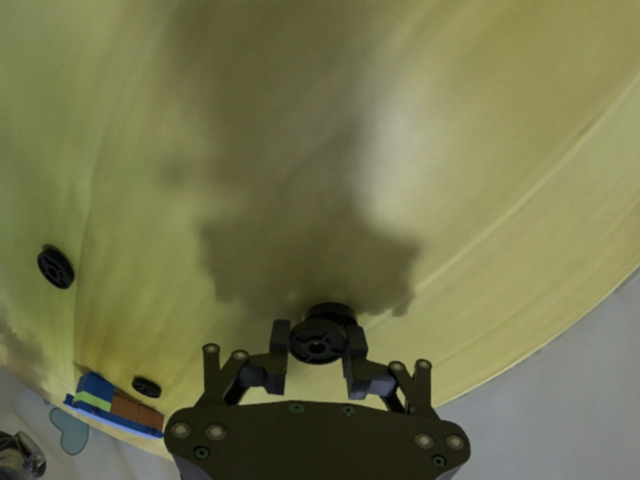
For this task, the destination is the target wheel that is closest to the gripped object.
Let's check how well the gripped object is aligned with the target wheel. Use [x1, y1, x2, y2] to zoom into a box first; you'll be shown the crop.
[250, 250, 390, 390]
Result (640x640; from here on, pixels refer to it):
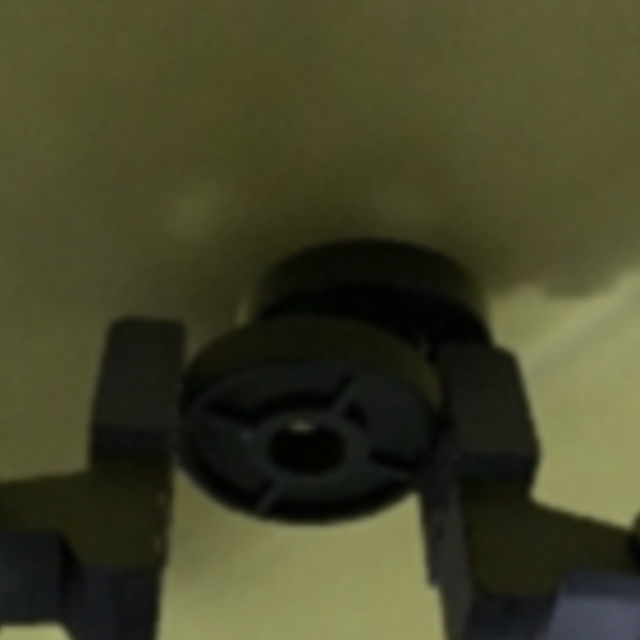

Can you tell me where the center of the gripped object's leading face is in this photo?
x=308, y=403

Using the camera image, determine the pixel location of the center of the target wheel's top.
x=366, y=364

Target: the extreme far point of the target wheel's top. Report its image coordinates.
x=364, y=437

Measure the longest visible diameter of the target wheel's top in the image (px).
257 px

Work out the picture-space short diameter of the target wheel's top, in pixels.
154 px

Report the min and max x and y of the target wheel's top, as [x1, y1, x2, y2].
[236, 281, 494, 436]

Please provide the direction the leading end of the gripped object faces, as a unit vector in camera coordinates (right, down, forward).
[0.00, -0.50, 0.86]

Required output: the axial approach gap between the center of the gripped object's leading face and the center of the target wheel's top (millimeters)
5.3 mm

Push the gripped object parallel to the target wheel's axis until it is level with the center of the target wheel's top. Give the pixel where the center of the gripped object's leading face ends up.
x=309, y=362

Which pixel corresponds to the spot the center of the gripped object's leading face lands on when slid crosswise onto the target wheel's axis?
x=366, y=405

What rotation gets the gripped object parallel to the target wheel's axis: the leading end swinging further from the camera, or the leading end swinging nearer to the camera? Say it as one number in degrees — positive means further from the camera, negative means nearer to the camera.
-5

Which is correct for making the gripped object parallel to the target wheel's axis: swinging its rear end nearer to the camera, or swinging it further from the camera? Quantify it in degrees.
further, 5°

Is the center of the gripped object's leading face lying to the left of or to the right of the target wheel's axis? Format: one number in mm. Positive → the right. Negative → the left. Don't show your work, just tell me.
-5.9

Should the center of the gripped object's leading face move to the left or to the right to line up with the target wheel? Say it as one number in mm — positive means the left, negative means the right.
-5.9

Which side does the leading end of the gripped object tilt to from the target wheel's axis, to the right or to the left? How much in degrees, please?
0°
